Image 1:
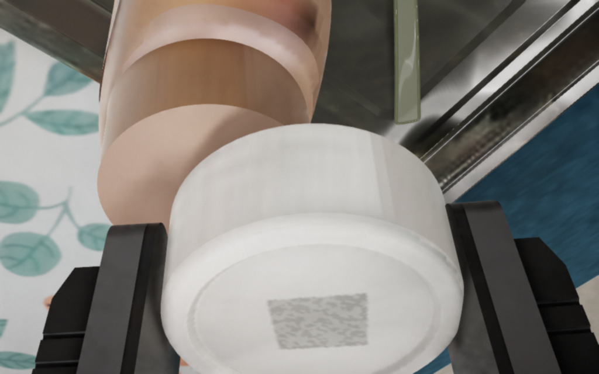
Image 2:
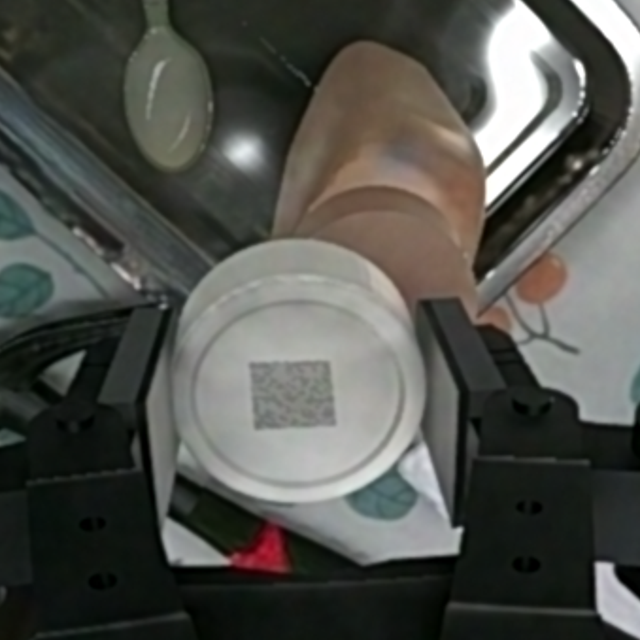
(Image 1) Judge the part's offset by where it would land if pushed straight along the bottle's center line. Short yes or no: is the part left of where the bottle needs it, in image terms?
No
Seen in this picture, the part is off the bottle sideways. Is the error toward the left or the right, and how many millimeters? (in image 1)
Toward the right, 15 mm
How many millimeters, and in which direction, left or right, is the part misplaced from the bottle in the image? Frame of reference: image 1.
15 mm, right
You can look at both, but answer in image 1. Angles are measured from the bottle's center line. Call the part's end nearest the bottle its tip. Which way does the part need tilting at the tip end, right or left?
Left
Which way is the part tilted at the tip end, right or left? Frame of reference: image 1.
Right
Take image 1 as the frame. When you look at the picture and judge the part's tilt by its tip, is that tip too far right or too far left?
The tip is too far right.
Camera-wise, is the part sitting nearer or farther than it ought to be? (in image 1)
nearer
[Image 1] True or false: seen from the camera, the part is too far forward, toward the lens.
True
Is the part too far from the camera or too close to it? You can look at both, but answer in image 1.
Too close to the camera, by 4 mm.
